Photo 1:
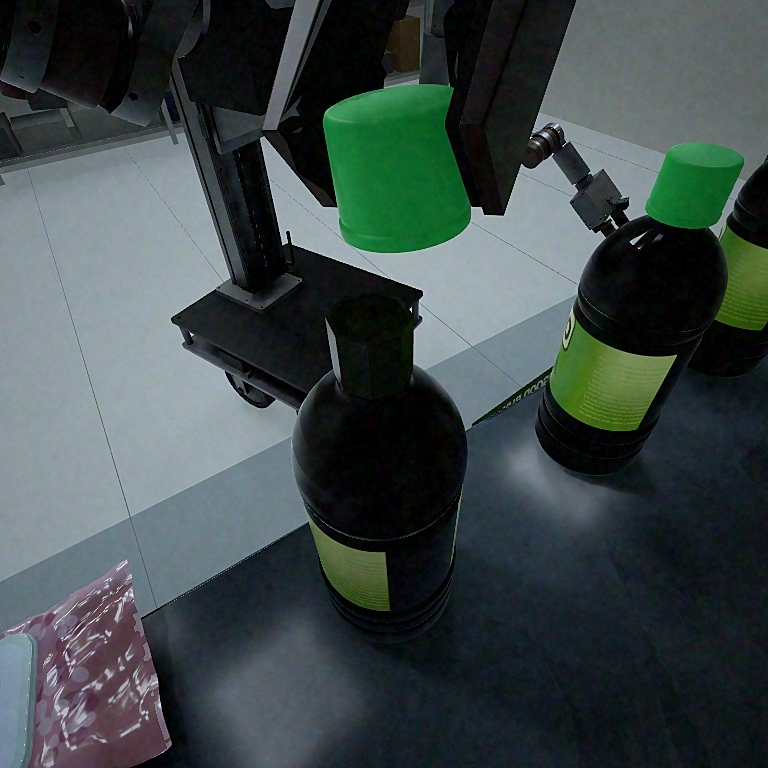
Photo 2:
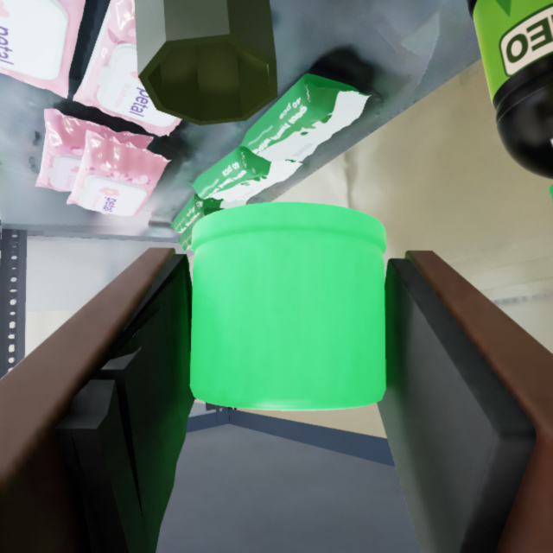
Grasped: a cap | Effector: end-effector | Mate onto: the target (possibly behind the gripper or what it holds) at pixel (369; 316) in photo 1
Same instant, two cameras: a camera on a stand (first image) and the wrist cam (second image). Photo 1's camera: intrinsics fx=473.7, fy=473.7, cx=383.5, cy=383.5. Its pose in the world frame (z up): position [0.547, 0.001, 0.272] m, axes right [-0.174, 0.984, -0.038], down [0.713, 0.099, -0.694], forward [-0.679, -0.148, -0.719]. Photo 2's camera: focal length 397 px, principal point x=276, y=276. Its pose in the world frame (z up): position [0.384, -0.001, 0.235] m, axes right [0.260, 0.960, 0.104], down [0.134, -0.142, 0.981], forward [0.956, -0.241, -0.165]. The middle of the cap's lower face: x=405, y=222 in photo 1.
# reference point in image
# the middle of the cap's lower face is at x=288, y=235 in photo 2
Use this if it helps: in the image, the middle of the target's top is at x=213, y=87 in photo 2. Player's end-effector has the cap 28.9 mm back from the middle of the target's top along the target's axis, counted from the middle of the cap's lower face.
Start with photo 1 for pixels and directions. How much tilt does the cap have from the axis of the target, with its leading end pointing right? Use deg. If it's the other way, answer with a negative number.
5

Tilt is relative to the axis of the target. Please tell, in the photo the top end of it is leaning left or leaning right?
left

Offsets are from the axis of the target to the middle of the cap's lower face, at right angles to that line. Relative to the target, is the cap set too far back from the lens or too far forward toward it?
Too far forward toward the lens, 2.7 mm.

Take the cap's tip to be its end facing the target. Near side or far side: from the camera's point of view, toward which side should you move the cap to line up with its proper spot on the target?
Far side

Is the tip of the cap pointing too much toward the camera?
Yes

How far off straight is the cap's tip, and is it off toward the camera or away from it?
4°, toward the camera

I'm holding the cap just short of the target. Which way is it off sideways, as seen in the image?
Right.

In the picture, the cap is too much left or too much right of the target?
Too much right
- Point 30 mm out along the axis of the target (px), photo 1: x=361, y=214
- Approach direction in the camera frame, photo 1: [0.04, 0.69, 0.72]
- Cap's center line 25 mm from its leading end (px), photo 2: x=287, y=397
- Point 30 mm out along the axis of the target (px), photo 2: x=227, y=251
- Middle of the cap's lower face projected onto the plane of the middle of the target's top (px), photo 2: x=270, y=74
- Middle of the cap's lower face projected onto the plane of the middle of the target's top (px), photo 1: x=405, y=320

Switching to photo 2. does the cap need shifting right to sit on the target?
no

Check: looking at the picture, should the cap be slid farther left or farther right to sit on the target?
Farther left
